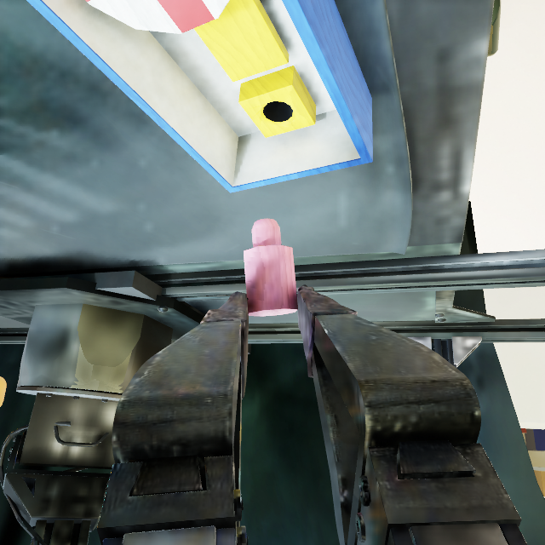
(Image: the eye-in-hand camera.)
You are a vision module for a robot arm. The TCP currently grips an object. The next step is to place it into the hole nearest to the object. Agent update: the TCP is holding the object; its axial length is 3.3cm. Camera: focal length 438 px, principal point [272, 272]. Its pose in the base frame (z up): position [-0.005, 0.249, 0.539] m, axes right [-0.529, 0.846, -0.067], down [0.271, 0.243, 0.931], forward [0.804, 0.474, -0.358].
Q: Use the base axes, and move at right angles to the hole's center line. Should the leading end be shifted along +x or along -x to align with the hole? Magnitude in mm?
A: 7.9 mm -x

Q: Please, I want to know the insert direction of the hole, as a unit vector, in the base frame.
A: [0.00, 0.00, -1.00]

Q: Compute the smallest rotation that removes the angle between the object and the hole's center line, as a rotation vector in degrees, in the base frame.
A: [12, -3, 0]

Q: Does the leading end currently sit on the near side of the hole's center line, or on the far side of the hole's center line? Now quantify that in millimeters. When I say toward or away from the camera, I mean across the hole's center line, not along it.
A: 8.2 mm to the far side

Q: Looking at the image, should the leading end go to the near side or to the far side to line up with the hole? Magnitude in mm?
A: 8.2 mm to the near side

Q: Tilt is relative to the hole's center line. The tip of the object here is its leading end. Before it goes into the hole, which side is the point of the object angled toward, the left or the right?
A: It's angled toward the left.

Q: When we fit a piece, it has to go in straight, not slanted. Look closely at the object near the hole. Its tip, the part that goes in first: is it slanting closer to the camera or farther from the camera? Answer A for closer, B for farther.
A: A

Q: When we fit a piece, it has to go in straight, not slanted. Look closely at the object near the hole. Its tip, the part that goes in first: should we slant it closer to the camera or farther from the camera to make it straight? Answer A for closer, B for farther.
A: B

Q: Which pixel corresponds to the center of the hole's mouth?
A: [277, 114]

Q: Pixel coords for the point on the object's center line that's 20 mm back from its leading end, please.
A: [269, 276]

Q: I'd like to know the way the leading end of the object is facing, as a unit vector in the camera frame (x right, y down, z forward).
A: [-0.08, -0.98, 0.21]

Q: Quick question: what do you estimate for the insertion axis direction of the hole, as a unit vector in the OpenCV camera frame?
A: [0.07, -0.93, 0.36]

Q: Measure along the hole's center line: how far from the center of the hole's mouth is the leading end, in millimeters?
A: 41.6 mm

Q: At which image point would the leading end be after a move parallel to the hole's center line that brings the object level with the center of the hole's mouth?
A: [272, 128]

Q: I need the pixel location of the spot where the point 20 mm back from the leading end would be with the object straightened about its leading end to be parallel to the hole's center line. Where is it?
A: [260, 273]
